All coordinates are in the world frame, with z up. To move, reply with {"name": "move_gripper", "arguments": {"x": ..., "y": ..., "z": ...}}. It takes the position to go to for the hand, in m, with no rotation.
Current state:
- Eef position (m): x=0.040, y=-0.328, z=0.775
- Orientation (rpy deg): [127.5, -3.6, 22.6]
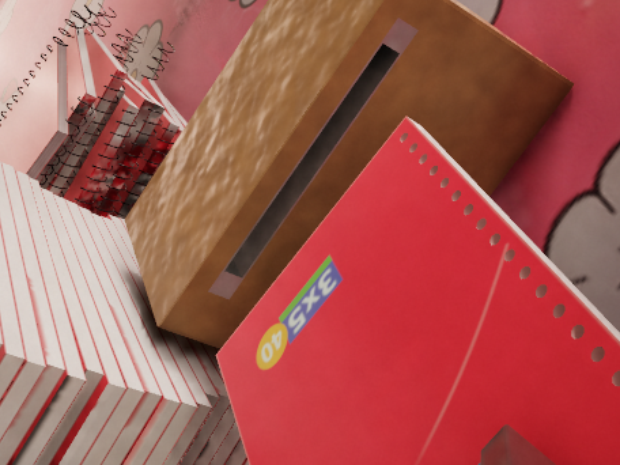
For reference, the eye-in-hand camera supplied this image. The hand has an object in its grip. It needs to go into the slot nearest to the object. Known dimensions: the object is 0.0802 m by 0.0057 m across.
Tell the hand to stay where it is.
{"name": "move_gripper", "arguments": {"x": 0.040, "y": -0.328, "z": 0.775}}
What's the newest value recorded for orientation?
[127.5, -3.6, 22.6]
